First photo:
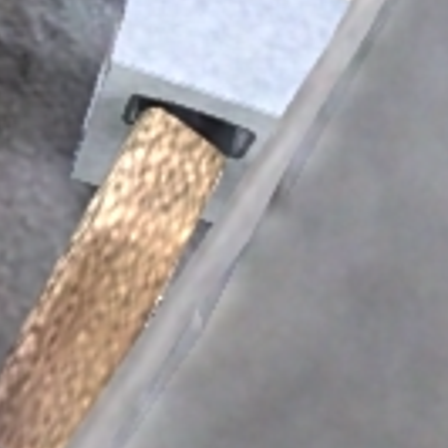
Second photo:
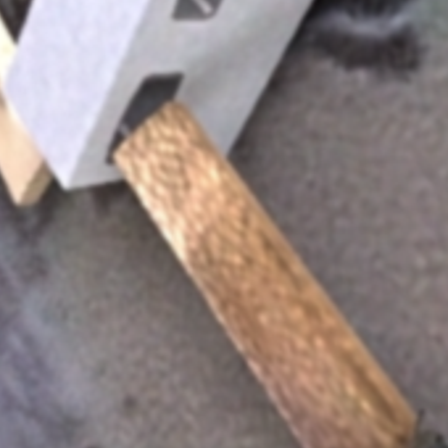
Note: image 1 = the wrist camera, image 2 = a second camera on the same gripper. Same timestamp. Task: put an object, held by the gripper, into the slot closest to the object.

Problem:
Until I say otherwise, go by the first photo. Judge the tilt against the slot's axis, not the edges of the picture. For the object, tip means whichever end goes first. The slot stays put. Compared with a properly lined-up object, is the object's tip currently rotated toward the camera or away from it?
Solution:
The tip is rotated 7° toward the camera.
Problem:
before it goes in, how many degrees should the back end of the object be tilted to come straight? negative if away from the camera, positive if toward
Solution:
+7°
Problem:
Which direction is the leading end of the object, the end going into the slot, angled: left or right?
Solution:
right
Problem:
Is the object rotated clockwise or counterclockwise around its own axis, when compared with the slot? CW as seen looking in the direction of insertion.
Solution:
clockwise
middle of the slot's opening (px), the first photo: (188, 126)
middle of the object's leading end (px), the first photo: (185, 135)
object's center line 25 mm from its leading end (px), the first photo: (114, 272)
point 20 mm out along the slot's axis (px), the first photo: (161, 236)
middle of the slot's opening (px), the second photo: (142, 119)
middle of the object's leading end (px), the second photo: (146, 128)
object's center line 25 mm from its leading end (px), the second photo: (230, 249)
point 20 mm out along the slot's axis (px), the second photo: (205, 202)
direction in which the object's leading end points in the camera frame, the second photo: [-0.57, -0.73, 0.37]
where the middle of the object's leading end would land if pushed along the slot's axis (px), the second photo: (141, 121)
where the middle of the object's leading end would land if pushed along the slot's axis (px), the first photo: (187, 125)
